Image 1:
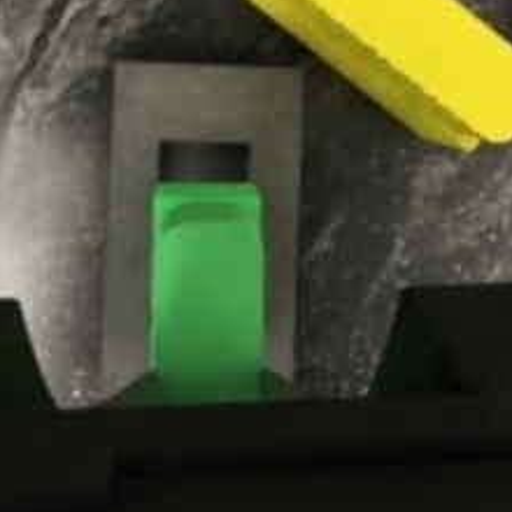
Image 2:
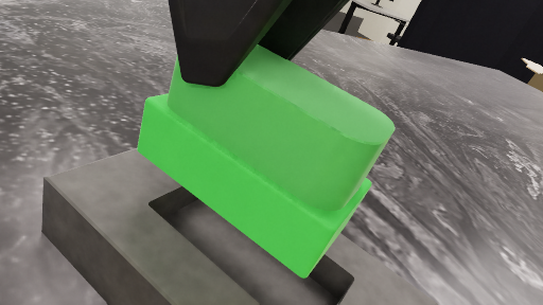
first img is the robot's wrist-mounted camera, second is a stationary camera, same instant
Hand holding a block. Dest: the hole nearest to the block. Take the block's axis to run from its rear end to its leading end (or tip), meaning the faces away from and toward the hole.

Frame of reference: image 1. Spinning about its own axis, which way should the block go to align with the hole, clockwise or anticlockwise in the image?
It should go clockwise.
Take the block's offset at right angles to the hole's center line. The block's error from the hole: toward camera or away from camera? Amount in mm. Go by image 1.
Away from camera, 10.1 mm.
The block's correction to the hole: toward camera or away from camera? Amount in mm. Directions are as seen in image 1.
Toward camera, 10.1 mm.
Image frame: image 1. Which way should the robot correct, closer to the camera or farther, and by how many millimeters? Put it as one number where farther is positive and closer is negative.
-10.1 mm
